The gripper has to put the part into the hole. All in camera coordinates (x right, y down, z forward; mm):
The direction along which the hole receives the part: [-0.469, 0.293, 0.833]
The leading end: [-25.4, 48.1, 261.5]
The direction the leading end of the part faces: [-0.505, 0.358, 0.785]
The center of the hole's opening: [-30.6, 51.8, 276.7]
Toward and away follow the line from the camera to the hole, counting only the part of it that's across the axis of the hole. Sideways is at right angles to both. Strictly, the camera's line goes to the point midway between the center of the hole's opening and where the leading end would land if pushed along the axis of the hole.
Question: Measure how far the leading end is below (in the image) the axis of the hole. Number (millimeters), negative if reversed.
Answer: 0.4
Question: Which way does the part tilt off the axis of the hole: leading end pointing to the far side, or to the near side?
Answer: Near side
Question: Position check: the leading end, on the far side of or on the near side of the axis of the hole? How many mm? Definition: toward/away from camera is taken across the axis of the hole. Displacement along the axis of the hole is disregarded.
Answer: 3.1 mm to the near side
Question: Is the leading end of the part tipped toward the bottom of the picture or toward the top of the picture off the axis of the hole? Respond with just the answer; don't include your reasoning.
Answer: Down
